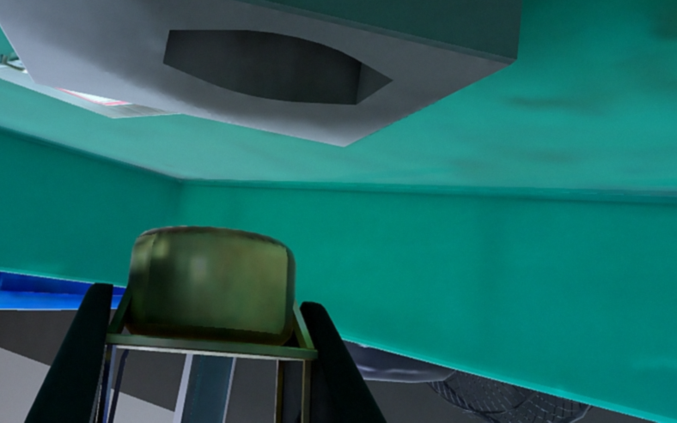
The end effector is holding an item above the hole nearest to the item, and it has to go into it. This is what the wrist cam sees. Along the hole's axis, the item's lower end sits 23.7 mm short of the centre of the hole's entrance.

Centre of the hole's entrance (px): [271, 71]
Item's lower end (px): [214, 239]
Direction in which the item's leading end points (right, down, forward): [0.07, -0.94, 0.33]
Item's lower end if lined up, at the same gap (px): [243, 239]
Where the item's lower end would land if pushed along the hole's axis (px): [238, 99]
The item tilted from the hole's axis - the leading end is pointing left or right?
Left
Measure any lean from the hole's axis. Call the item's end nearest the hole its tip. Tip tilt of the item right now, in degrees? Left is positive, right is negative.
+5°
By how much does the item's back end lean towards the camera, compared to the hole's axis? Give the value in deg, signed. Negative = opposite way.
9
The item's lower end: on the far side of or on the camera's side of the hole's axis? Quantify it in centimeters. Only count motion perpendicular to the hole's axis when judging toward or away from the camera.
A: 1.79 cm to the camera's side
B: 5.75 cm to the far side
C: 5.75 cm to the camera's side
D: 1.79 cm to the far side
D
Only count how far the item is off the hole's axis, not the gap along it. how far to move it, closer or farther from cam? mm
closer, 17.9 mm
